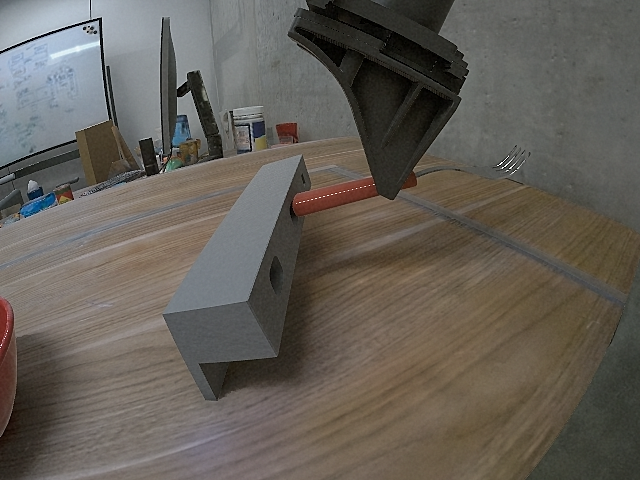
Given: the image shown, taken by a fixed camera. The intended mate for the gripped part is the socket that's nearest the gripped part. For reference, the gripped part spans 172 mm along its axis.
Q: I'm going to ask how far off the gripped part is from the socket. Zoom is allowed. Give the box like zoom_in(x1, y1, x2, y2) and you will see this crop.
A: zoom_in(250, 130, 400, 280)
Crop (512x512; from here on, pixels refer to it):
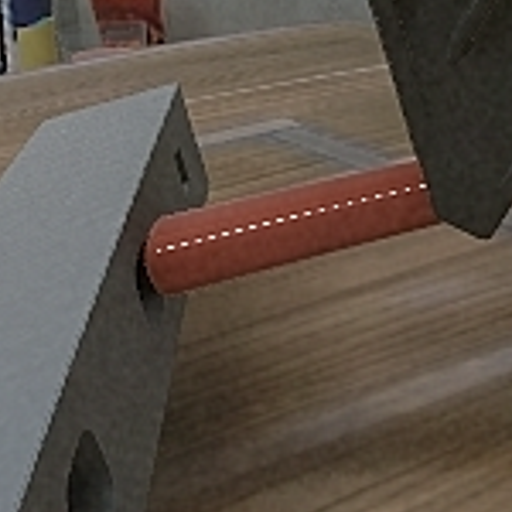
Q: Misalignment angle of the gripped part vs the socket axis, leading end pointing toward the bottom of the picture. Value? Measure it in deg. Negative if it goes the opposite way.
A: 0
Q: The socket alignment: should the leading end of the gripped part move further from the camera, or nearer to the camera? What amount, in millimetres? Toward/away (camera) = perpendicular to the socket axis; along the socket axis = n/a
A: Unclear from this view: somewhere between 10.0 mm nearer and 3.0 mm further. I'd look again from closer, or from another side.
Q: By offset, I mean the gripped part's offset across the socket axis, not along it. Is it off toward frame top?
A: Yes
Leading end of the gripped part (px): [151, 260]
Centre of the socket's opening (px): [149, 285]
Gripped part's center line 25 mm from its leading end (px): [268, 232]
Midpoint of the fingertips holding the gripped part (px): [453, 213]
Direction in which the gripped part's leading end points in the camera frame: [-0.96, 0.21, 0.17]
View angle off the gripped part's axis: 77°
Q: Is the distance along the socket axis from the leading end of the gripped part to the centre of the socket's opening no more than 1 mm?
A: Yes
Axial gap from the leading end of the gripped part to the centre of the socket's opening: 0.5 mm
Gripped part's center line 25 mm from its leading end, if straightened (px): [268, 231]
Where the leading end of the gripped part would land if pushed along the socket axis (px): [148, 261]
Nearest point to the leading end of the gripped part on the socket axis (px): [151, 284]
